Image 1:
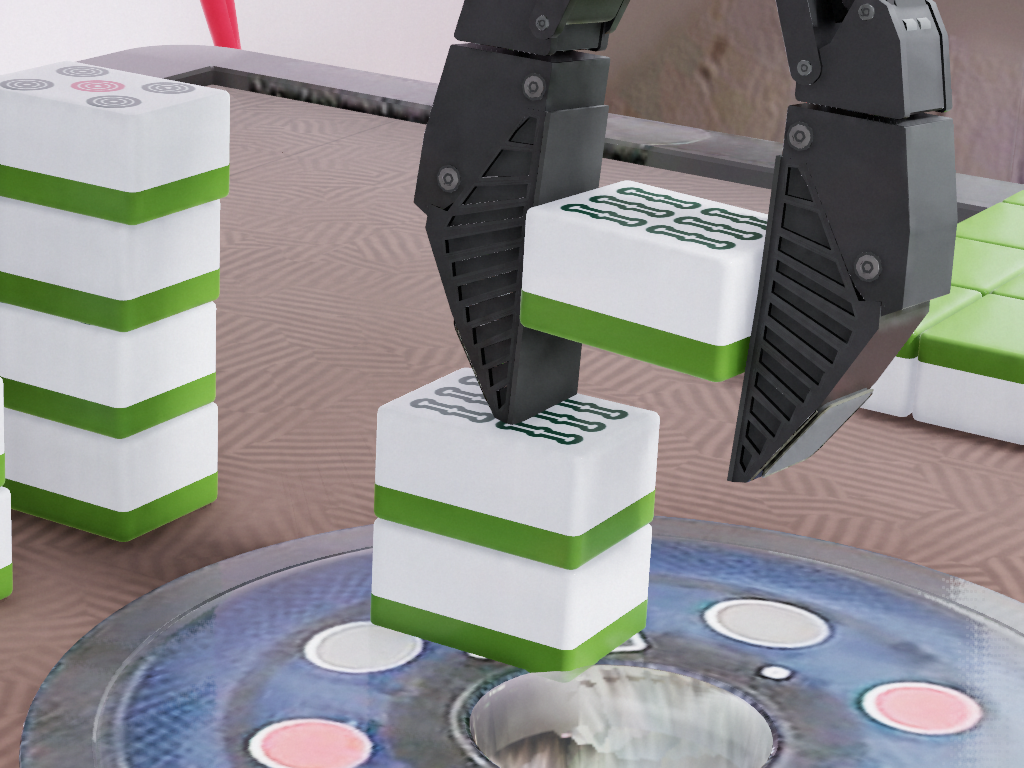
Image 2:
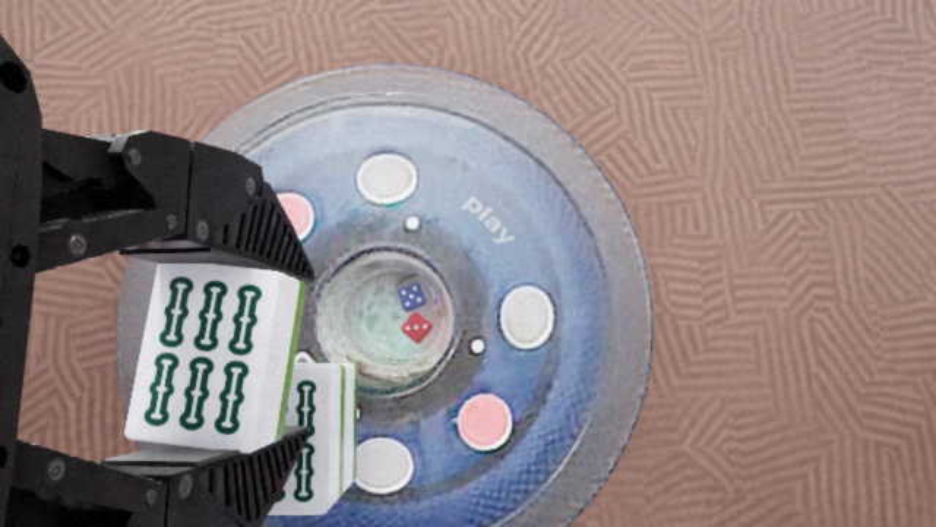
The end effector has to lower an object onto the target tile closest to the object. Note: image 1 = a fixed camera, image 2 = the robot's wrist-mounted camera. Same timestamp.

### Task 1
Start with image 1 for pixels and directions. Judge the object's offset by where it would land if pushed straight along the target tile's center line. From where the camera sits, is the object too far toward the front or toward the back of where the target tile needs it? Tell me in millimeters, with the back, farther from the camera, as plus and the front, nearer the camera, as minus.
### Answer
-9 mm
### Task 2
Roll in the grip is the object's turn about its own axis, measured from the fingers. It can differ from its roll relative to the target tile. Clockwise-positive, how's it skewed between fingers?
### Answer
+7°
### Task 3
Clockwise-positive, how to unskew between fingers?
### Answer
-7°
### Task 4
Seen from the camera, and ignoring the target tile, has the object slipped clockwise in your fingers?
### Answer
Yes
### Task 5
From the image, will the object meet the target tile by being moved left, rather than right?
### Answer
Yes
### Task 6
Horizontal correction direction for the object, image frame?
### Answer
left
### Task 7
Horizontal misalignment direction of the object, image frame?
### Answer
right
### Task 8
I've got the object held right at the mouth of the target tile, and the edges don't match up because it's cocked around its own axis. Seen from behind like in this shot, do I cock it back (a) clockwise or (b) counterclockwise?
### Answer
b
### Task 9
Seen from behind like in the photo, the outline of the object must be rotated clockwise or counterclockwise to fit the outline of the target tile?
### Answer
counterclockwise
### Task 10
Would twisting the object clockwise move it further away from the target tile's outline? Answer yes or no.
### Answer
Yes
